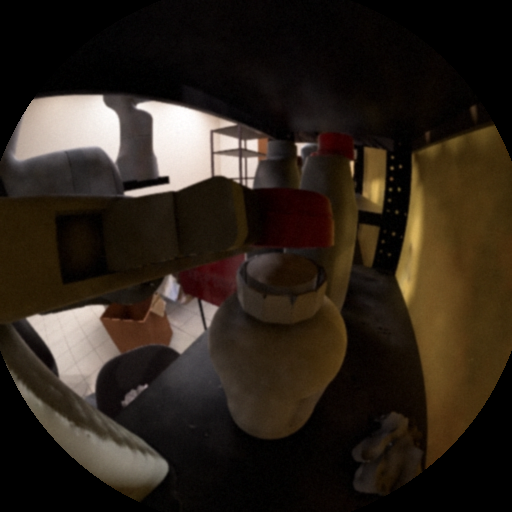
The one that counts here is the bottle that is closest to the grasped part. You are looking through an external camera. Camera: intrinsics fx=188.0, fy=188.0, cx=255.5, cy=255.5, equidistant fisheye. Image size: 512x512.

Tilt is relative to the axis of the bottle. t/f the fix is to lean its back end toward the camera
true

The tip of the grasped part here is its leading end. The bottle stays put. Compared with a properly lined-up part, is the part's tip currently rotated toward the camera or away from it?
The tip is rotated 15° toward the camera.

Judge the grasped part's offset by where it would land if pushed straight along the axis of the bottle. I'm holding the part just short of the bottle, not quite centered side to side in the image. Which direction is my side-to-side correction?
Rightward.
